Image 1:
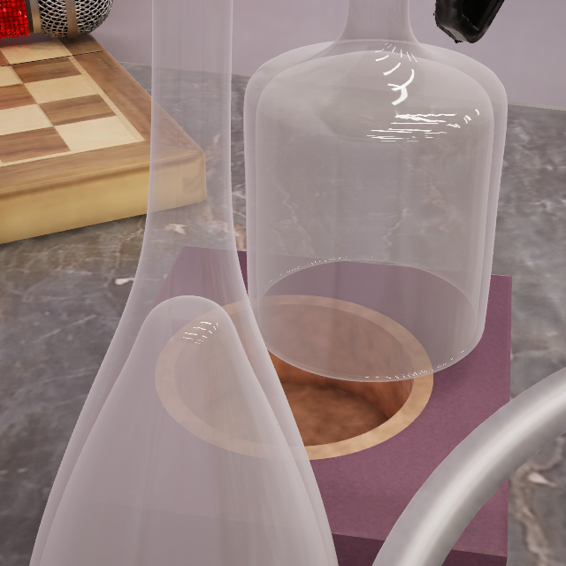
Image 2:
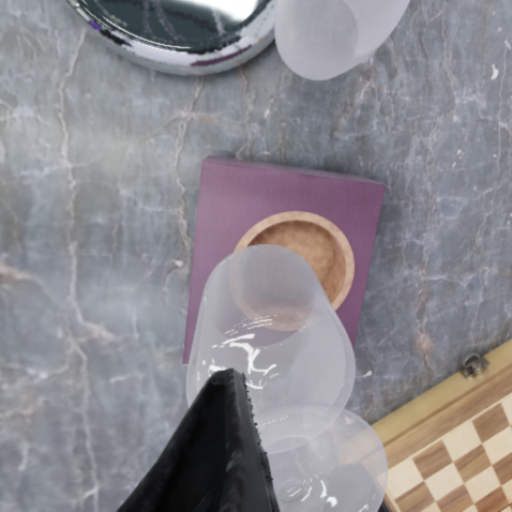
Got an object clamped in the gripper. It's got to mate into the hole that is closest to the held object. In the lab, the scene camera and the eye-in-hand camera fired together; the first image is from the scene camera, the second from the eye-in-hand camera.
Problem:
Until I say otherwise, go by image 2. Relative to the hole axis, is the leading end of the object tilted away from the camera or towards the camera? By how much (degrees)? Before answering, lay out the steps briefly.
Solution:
If it were straight, the object would be seen about 27° from end-on
It's seen about 28° from end-on
Its rear end leans 28 - 27 = 1° away from the camera, so its leading end points towards the camera
Final answer: 1° towards
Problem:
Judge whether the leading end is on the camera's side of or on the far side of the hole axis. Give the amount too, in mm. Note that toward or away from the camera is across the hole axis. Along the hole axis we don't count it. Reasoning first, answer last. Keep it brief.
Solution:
Image 2: leading end at (262, 298), hole at (293, 273)
Image 1: leading end at (366, 314), hole at (293, 368)
Let g be the gap along the axis, d the offset away from image 2's camera, and s the offset to the right in image 2
s ≈ -21.9 mm
In image 2 it looks 6.8 mm out along the axis: 0.42 g + 0.9 d + 0.11 s = 6.8
In image 1 it looks 15.7 mm out along the axis: 0.81 g + 0.58 d - 0.11 s = 15.7
Solving: g = 13.6 mm, d = 3.9 mm
Final answer: 3.9 mm to the far side
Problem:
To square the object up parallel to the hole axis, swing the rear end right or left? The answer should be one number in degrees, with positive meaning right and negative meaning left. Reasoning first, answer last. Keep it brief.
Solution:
Leading end at (262, 298)
50 mm back along its center line: (270, 352)
If it were straight, that would be at (270, 350)
The difference has a component of 0.2 px right
At about 2.28 px/mm, that's 0.2 / 2.28 = 0.1 mm
Its rear end leans asin(0.1 / 50) = 0° that way
Final answer: 0
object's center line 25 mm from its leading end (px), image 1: (369, 238)
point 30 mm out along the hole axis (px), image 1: (294, 280)
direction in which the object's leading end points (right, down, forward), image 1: [0.00, 0.86, 0.51]
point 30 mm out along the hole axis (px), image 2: (302, 294)
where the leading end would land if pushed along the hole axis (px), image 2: (261, 288)
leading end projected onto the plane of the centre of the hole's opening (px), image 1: (364, 353)
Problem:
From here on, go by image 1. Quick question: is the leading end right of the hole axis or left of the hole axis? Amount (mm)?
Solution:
20.5 mm right
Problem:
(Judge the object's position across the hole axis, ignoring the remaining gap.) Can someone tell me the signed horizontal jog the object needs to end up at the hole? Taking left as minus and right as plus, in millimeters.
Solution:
-20.5 mm
